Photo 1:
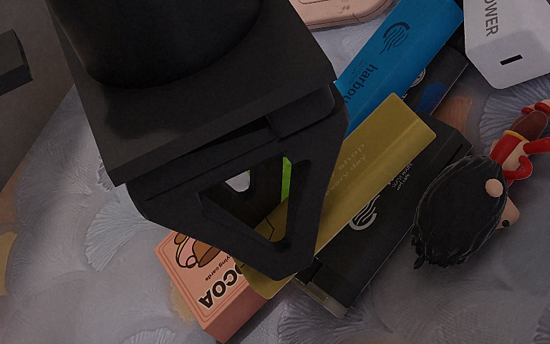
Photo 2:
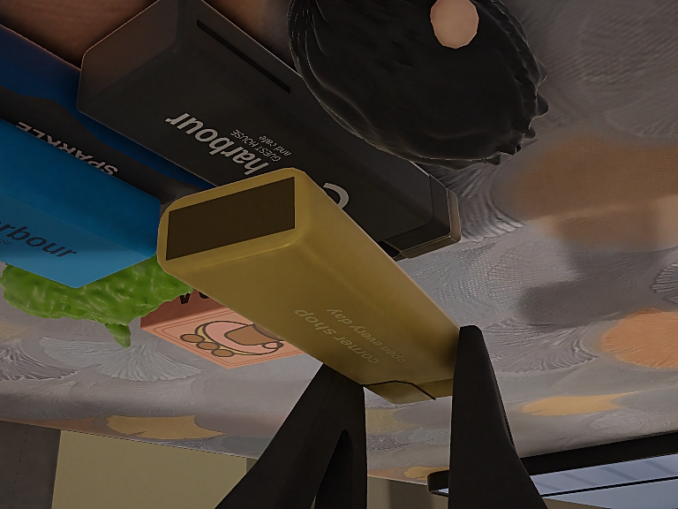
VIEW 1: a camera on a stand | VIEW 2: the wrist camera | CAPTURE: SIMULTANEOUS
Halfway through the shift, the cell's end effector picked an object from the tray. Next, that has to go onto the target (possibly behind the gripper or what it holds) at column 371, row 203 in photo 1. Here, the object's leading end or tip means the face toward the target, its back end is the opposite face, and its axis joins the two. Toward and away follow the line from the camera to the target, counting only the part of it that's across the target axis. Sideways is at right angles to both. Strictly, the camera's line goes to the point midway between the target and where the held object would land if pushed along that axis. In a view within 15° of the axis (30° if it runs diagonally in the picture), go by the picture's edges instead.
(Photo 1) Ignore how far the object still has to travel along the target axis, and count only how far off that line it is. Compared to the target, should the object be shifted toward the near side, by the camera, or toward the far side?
Toward the far side, 7 mm.
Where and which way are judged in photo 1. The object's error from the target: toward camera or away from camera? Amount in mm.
Toward camera, 7 mm.
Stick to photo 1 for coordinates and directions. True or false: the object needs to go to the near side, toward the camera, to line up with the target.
False
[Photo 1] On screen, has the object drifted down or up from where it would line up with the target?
Down
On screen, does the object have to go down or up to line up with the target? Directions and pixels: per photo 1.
Up
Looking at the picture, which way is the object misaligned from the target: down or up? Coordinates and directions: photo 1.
Down
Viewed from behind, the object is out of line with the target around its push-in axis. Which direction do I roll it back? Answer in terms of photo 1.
Counterclockwise
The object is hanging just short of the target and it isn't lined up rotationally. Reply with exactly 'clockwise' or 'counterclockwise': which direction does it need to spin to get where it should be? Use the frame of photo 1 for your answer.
counterclockwise
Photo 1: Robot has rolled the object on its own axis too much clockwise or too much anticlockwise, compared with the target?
clockwise
